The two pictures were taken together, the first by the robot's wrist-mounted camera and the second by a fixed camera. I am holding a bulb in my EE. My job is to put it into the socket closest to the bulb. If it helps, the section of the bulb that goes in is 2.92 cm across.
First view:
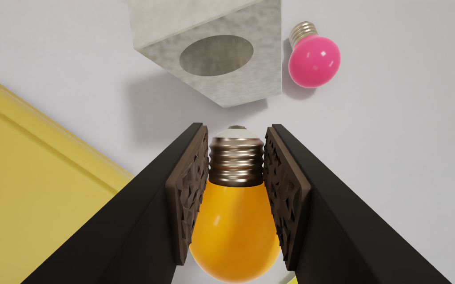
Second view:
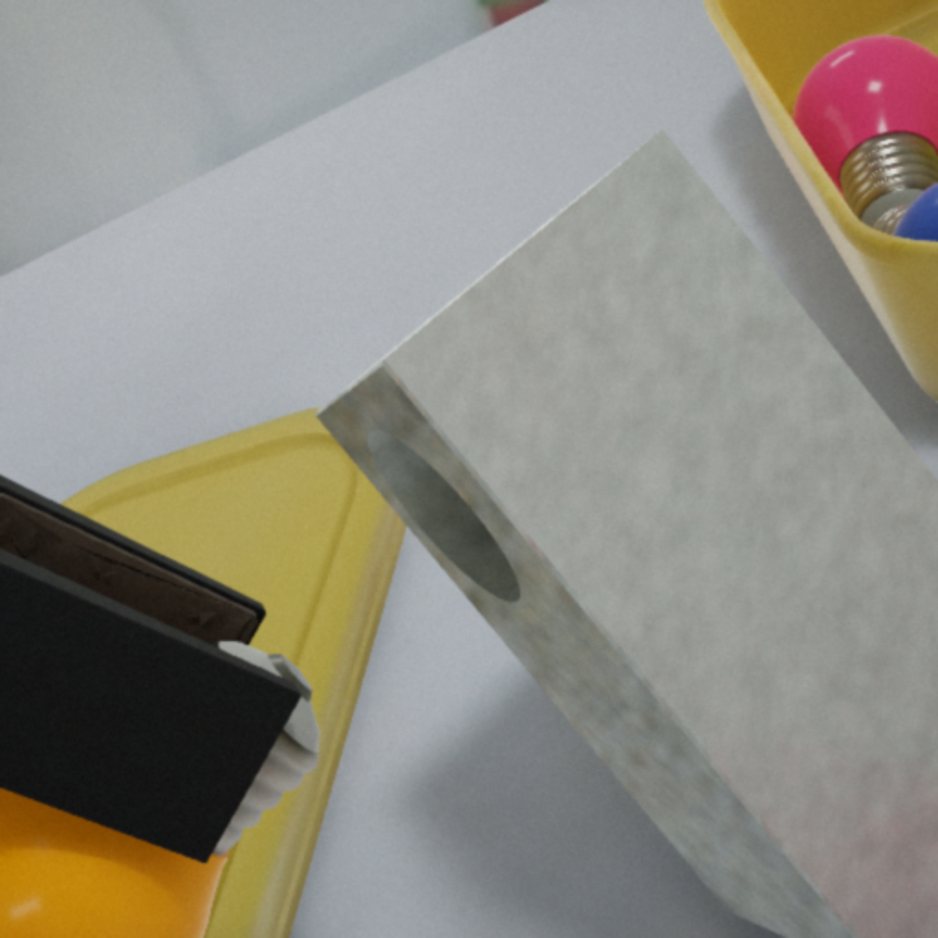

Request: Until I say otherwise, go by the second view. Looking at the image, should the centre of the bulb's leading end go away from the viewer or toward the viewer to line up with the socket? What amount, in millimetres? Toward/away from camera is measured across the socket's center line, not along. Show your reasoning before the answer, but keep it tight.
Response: The second view: leading end at (299, 669), socket at (442, 517)
The first view: leading end at (237, 125), socket at (216, 59)
Let g be the gap along the axis, d the offset away from the second view's camera, and s the offset downward in the second view
s ≈ 2.8 mm
In the second view it looks 29.8 mm out along the axis: 0.97 g + 0.23 d = 29.8
In the first view it looks 3.8 mm across the axis (right is positive): -0.93 d + 0.37 s = 3.8
Solving: g = 31.4 mm, d = -3.0 mm
=> away, 3.0 mm
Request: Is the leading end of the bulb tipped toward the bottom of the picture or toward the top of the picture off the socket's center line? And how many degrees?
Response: up, 1 degree
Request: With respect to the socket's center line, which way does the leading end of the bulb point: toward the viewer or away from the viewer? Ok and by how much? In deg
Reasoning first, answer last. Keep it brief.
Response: If it were straight, the bulb would be seen about 85° from end-on
It's seen about 97° from end-on
Its back end leans 97 - 85 = 12° away from the viewer, so its leading end points toward the viewer
=> toward, 12 degrees
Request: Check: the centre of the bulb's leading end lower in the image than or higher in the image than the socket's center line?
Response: lower
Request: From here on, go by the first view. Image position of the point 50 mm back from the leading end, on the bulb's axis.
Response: (234, 233)
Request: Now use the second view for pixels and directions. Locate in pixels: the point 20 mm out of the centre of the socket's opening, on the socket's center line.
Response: (343, 604)
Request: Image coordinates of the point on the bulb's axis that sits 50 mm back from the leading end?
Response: (35, 906)
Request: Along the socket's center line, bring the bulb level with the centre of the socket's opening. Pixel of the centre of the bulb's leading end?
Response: (458, 528)
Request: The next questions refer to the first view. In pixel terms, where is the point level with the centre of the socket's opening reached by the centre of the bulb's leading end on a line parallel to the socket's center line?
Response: (225, 59)
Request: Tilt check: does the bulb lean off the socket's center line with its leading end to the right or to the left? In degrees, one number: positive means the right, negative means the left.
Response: 12
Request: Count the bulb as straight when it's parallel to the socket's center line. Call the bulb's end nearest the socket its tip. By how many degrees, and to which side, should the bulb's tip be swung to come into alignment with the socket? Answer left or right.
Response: 12 degrees, left
